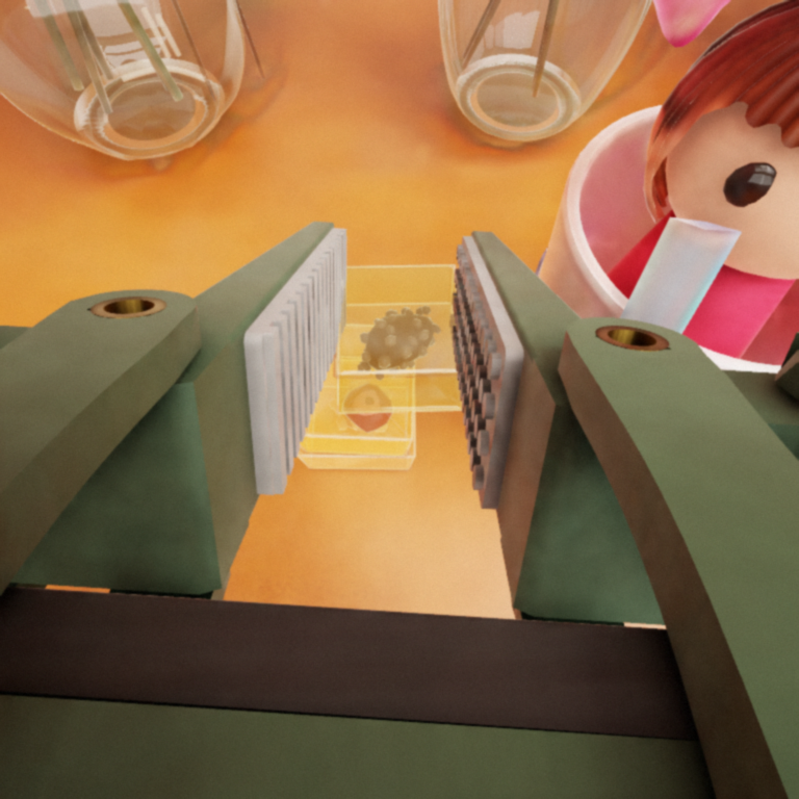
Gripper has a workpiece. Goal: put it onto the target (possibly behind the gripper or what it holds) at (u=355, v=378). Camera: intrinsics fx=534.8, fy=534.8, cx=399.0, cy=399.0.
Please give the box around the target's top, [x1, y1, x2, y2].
[287, 320, 417, 441]

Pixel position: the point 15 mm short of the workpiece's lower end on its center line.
(399, 317)

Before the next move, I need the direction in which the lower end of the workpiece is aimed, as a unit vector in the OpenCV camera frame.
[-0.02, 0.48, 0.88]

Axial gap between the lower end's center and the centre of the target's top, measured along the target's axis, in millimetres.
4.6 mm

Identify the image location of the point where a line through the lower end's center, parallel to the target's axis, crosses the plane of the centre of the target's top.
(397, 364)

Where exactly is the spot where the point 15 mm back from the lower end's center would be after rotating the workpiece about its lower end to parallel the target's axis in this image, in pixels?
(399, 321)

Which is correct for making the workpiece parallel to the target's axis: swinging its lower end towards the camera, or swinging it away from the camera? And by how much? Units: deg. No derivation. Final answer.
Away, 4 deg

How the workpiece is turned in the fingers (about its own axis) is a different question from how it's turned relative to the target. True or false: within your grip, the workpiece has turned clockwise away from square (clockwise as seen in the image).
False

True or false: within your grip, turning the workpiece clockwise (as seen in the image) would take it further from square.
False

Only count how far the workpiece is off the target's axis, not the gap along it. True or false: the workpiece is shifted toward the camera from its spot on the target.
False

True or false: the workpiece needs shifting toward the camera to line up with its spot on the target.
True

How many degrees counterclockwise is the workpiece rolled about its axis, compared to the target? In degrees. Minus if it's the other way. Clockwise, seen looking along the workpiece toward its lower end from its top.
+4

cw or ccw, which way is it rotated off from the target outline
ccw
